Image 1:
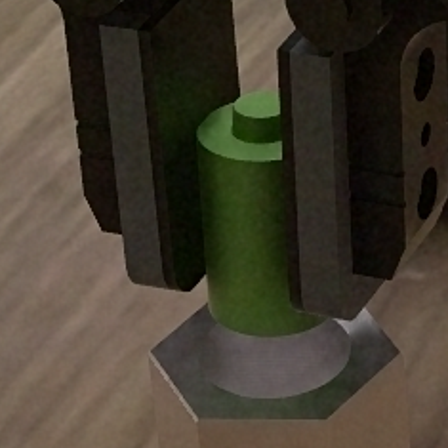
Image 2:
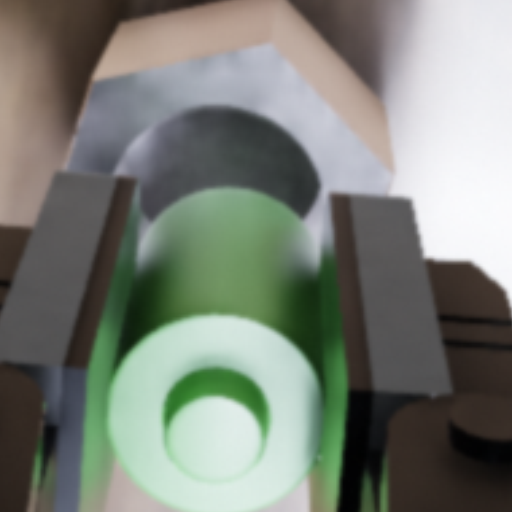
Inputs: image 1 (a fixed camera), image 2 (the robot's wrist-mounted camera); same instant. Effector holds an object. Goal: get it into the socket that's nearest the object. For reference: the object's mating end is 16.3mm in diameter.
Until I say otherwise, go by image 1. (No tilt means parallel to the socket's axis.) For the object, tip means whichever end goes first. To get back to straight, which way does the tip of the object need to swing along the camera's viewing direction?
Away from the camera

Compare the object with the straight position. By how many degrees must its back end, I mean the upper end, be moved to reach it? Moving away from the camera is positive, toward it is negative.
-5°

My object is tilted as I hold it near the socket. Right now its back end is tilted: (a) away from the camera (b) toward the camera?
a

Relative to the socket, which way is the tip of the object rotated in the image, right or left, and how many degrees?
Left, 2 degrees

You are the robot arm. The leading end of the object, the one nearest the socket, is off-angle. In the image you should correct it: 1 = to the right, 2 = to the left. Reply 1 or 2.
1

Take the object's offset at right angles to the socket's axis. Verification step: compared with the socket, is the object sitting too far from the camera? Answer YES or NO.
YES

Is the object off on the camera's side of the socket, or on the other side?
the other side
